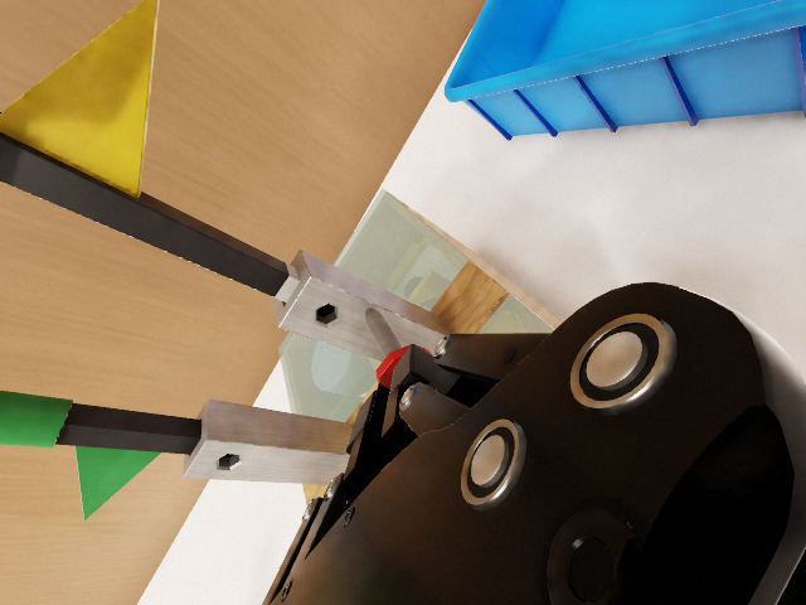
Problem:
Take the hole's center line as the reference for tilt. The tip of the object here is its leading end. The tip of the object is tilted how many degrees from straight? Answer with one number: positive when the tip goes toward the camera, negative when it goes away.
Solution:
+3°
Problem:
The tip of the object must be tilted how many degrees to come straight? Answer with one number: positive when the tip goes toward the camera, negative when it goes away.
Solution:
-3°
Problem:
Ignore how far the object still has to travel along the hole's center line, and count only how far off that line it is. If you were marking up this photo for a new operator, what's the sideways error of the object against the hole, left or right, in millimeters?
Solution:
Right, 13 mm
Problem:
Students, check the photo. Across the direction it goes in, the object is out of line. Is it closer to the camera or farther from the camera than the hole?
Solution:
Farther
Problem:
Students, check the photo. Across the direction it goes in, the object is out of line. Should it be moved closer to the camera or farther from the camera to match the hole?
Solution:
Closer
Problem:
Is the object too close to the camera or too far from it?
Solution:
Too far
